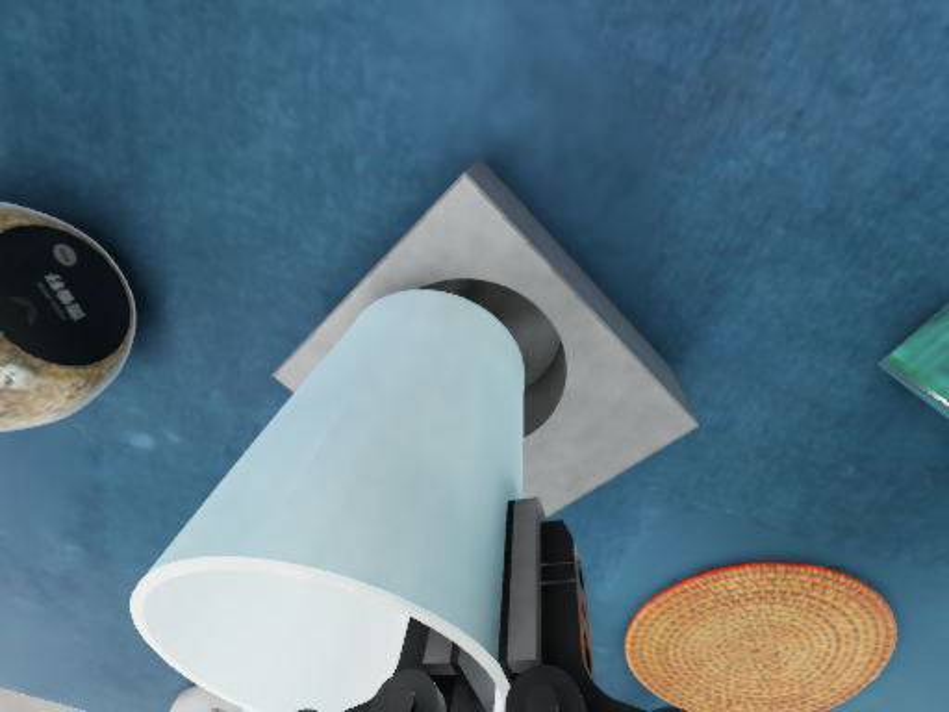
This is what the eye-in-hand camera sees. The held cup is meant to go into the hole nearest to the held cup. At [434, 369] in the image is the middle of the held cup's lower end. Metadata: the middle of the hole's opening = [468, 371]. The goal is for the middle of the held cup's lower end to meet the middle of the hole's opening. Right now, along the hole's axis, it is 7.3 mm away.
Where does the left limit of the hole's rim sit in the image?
[374, 343]
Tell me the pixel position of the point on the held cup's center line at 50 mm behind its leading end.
[395, 475]
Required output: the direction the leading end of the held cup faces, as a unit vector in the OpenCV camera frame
[0.16, -0.58, 0.80]
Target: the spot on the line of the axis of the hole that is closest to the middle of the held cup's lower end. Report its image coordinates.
[466, 381]
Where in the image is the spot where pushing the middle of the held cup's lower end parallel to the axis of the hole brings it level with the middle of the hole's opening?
[437, 360]
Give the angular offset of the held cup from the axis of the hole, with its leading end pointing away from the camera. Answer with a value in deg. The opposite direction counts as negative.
-8.9
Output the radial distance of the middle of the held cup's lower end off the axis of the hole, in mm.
12.5 mm
